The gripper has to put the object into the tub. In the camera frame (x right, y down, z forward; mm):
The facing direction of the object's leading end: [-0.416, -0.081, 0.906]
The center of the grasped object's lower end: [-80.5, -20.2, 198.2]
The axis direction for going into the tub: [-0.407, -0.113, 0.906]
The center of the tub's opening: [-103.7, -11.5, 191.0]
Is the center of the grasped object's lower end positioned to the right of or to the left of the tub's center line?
Right
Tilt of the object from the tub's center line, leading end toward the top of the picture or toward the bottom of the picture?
Down
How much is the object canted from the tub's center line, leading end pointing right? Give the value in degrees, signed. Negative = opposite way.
-1
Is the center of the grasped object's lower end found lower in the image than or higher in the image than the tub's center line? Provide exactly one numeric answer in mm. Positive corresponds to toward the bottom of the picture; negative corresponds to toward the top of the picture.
-7.8
